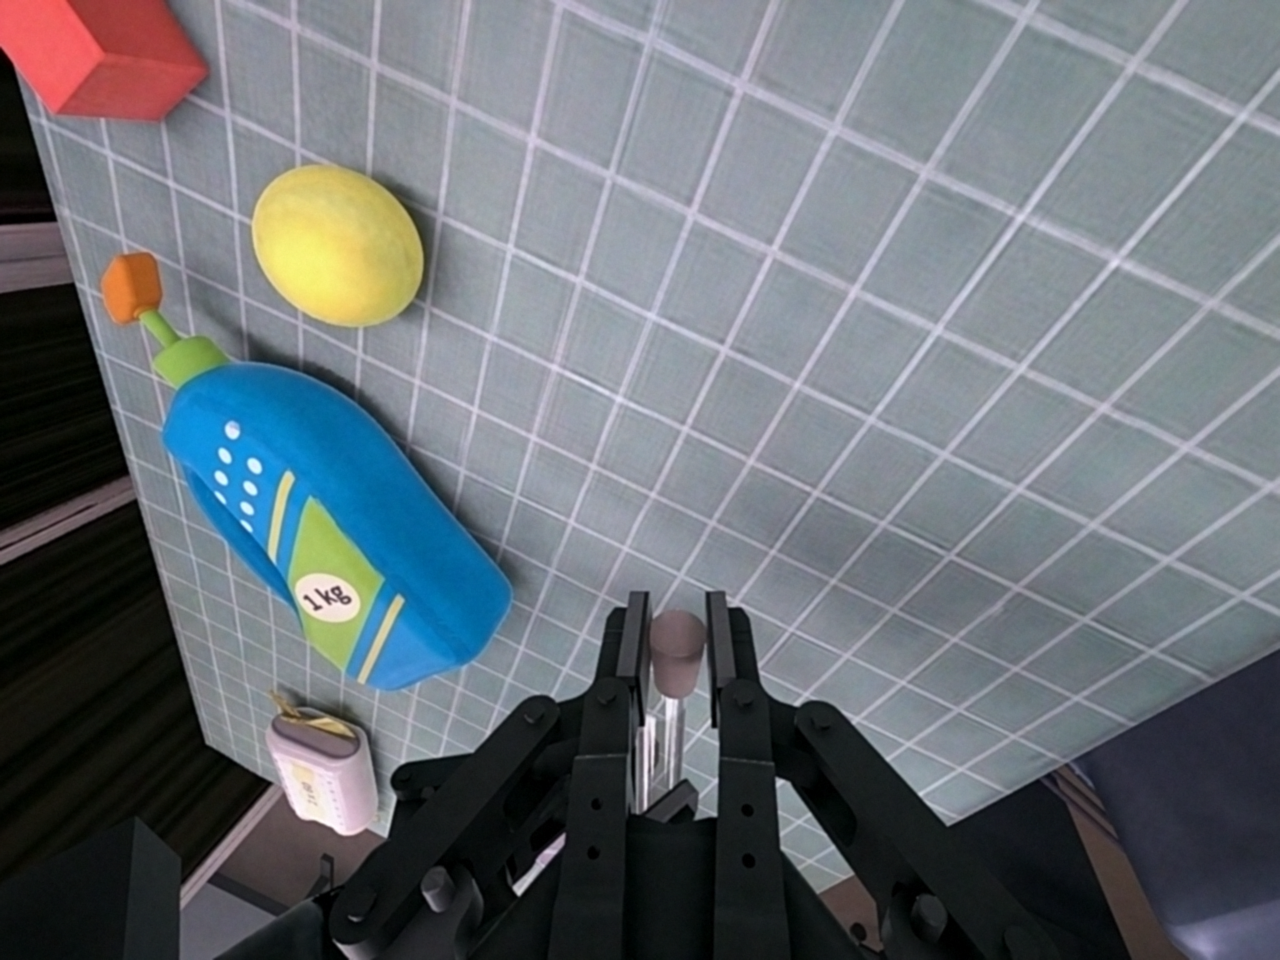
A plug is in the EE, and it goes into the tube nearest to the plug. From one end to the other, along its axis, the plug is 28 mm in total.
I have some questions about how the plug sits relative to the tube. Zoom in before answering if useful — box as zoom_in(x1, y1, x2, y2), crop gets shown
zoom_in(560, 590, 730, 760)
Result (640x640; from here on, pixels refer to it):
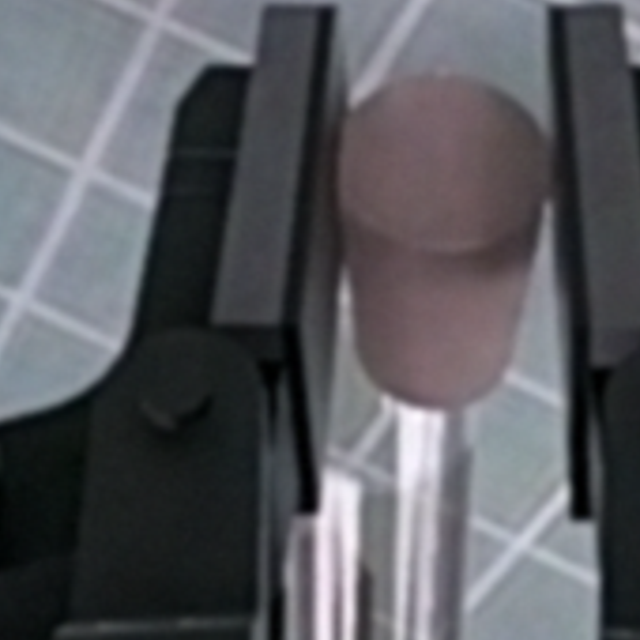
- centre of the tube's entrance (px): (382, 396)
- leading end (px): (433, 342)
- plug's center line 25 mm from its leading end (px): (441, 174)
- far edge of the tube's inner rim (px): (385, 322)
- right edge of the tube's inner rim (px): (469, 402)
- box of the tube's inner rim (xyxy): [295, 323, 469, 476]
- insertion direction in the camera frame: [0.00, 0.85, 0.52]
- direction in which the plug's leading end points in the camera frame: [0.01, 0.82, 0.57]
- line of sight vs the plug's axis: 34 degrees
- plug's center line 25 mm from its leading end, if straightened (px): (442, 162)
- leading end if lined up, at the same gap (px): (383, 364)
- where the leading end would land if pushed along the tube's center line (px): (431, 374)

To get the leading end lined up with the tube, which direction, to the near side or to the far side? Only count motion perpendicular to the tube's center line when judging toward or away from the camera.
near side

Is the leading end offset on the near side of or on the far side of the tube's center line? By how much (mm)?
far side, 2.8 mm

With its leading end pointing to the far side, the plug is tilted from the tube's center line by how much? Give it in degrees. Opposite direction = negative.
3

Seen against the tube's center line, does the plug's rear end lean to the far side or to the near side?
near side

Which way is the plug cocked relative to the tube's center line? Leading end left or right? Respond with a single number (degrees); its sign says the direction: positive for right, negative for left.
0
